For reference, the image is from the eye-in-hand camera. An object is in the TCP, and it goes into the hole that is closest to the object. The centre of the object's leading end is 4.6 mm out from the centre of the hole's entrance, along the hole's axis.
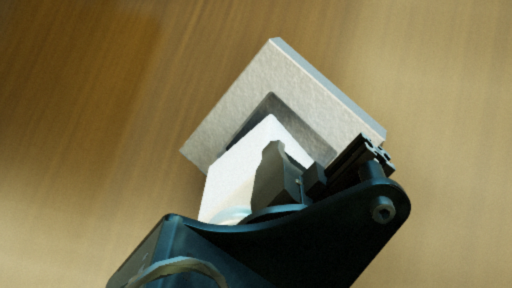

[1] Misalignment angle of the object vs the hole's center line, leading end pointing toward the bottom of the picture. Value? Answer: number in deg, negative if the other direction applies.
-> -5

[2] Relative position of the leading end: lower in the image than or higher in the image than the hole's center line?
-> Lower

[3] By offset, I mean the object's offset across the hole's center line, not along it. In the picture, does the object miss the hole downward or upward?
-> It misses downward in the picture.
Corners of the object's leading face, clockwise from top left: [206, 168], [271, 112], [329, 175], [264, 228]
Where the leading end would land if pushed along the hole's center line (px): [270, 169]

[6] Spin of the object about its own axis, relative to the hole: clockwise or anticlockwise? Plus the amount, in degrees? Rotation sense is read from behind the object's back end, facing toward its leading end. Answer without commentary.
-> 8° clockwise

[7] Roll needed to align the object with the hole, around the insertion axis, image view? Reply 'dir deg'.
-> ccw 8
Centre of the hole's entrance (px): [275, 154]
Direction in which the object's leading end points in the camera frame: [0.08, -0.30, 0.95]
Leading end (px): [267, 172]
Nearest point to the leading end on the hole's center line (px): [273, 157]

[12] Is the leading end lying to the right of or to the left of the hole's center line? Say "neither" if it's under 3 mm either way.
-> neither

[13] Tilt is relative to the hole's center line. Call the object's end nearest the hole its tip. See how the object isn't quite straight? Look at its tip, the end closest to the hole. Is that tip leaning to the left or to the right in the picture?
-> Left

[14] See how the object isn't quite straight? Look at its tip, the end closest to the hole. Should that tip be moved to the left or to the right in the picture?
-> Right
